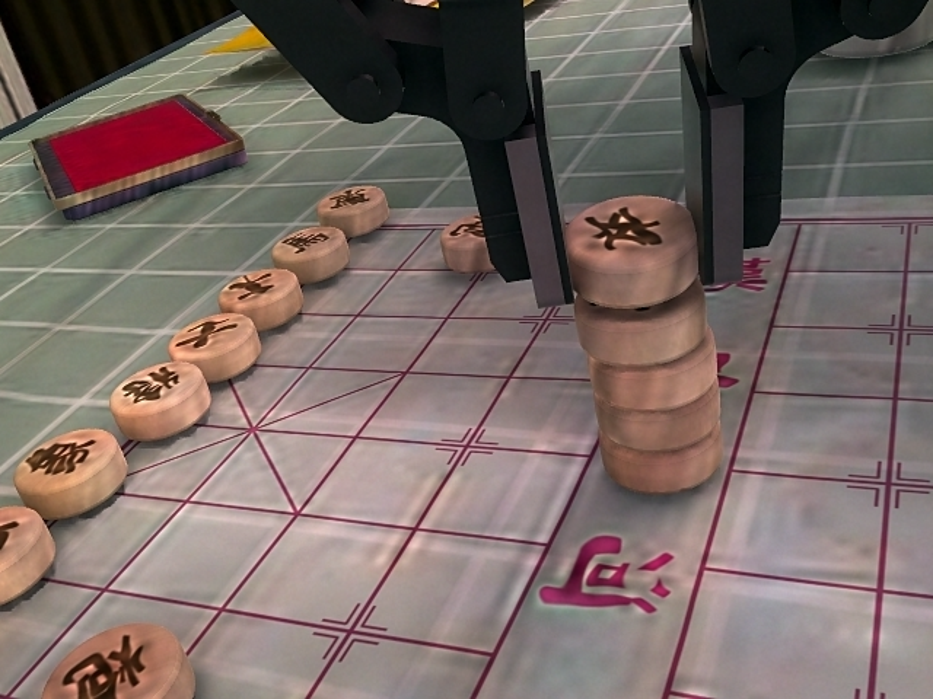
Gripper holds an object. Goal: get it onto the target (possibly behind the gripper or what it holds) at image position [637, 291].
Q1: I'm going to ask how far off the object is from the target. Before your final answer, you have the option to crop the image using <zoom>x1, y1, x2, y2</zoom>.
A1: <zoom>510, 170, 740, 400</zoom>
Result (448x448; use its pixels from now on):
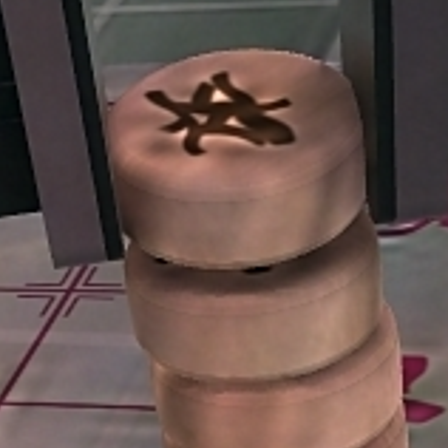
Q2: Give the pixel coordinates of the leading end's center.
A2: (239, 198)
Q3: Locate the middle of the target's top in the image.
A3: (247, 236)
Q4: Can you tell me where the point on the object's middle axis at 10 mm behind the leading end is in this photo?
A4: (230, 111)
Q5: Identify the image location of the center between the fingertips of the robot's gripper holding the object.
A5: (233, 129)
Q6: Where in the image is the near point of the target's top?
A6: (255, 299)
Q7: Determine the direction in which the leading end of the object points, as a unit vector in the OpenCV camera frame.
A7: [0.18, 0.77, 0.61]
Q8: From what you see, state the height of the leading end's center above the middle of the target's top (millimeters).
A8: 4.4 mm
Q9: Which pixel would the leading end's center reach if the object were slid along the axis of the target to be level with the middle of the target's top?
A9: (244, 237)
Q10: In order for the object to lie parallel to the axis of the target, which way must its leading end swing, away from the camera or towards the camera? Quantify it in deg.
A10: Towards, 7.7°
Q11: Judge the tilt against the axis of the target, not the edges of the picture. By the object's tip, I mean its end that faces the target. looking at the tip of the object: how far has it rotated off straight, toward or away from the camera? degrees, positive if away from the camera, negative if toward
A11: +7.7°
